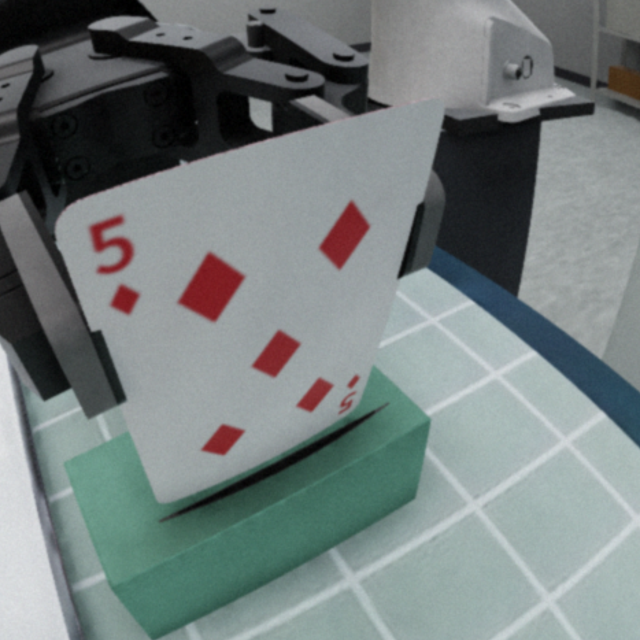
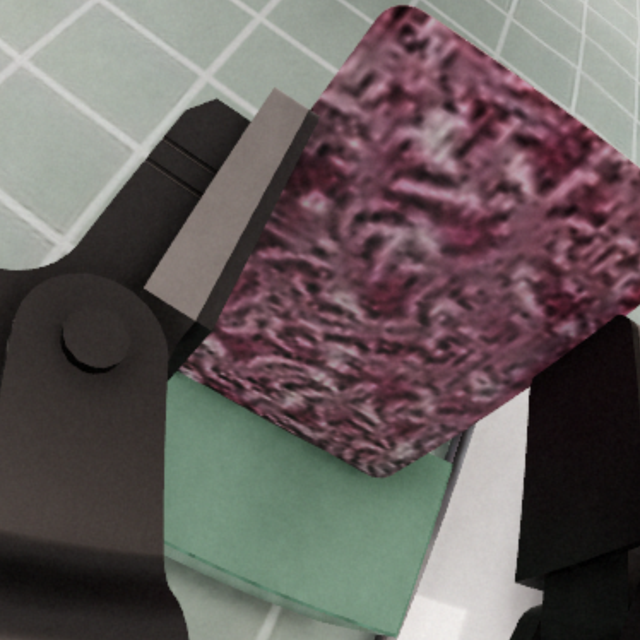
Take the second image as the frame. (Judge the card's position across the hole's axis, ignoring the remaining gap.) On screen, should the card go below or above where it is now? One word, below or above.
above
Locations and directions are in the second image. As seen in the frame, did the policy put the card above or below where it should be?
Below
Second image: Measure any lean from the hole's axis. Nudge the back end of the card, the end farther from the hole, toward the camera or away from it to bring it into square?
Toward the camera
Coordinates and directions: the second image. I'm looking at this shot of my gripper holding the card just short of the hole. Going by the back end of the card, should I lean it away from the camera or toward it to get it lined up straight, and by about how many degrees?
Toward the camera, 12°
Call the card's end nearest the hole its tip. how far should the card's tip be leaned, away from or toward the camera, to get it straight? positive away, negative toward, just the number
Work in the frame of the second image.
+12°
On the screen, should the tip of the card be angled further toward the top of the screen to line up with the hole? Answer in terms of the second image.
Yes
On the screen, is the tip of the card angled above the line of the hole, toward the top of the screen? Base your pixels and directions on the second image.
No
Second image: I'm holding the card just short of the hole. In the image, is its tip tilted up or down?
Down
